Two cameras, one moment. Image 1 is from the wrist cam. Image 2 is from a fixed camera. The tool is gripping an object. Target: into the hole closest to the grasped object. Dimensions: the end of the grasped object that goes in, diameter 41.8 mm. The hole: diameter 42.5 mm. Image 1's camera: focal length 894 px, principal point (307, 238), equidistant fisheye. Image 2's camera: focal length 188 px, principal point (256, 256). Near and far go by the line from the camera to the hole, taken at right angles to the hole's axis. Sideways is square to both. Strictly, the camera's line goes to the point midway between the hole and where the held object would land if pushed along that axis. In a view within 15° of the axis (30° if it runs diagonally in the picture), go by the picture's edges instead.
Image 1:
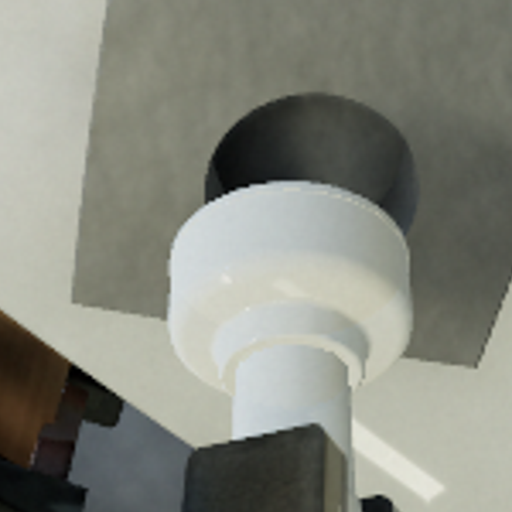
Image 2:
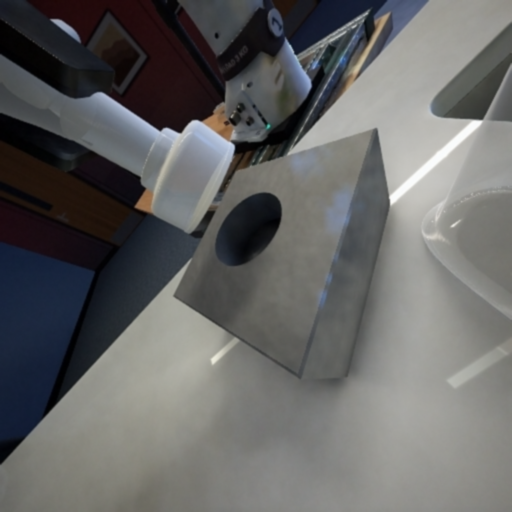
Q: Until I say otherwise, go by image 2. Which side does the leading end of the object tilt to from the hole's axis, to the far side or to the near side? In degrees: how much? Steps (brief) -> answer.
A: If it were straight, the object would be seen about 69° from end-on
It's seen about 83° from end-on
Its tail end leans 83 - 69 = 14° to the far side, so its leading end points to the near side
Answer: Near side, 14°

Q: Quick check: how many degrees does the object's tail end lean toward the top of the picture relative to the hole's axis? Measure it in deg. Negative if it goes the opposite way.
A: -11

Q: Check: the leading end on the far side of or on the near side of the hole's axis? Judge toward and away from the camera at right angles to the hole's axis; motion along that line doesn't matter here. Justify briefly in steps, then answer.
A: Image 2: leading end at (209, 190), hole at (244, 227)
Image 1: leading end at (289, 267), hole at (312, 194)
Let g be the gap along the axis, d the offset away from image 2's camera, and s the offset downward in image 2
s ≈ -2.3 mm
In image 2 it looks 21.9 mm out along the axis: 0.82 g + 0.57 d + 0.01 s = 21.9
In image 1 it looks -5.2 mm across the axis (right is positive): -0.69 d + 0.73 s = -5.2
Solving: g = 23.2 mm, d = 5.1 mm
Answer: Far side

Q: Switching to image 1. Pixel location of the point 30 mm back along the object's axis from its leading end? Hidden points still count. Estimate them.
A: (293, 413)

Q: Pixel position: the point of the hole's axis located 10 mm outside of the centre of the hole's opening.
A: (314, 218)

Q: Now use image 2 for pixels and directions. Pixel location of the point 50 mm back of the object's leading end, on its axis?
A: (65, 104)

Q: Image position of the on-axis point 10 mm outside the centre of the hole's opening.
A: (231, 216)

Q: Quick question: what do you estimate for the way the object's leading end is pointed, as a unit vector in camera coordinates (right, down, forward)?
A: [0.80, 0.39, 0.46]

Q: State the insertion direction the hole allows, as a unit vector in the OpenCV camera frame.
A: [0.60, 0.43, 0.68]

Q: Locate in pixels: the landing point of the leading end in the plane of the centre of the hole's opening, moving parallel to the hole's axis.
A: (243, 220)

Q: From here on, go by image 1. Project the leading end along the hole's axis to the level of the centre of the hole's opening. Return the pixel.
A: (287, 206)
